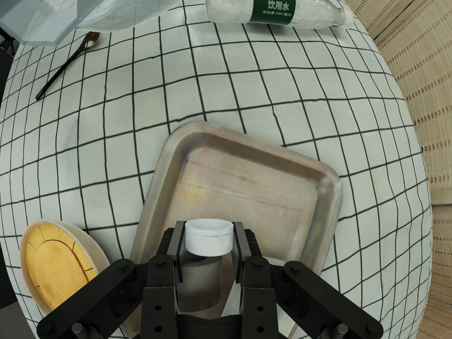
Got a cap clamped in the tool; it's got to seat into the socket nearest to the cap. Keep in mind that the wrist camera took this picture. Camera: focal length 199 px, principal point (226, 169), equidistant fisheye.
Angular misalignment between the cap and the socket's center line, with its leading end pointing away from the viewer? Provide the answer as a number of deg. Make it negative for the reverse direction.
6

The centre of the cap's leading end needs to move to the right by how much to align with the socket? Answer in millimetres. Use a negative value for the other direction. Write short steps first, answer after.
Leading end at (209, 248), socket at (186, 254)
Gap along the axis ≈ 7.4 mm
Pushed straight in, it lands at (209, 258)
Its miss has a component of 22.5 px to the right
Scale that way ≈ 1.49 px/mm
Offset = 22.5 / 1.49 = 15.1 mm
Answer: -15.1

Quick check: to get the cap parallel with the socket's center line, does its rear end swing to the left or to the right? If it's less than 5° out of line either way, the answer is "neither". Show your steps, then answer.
Leading end at (209, 248)
10 mm back along its center line: (209, 233)
If it were straight, that would be at (209, 233)
The difference has a component of 0.1 px to the left
At about 1.56 px/mm, that's 0.1 / 1.56 = 0.1 mm
Its rear end leans asin(0.1 / 10) = 1° that way, so its leading end points to the right
Answer: neither
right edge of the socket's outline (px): (209, 255)
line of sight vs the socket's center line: 73°
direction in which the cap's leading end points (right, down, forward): [-0.03, 1.00, -0.03]
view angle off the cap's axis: 69°
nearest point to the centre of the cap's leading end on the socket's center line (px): (186, 244)
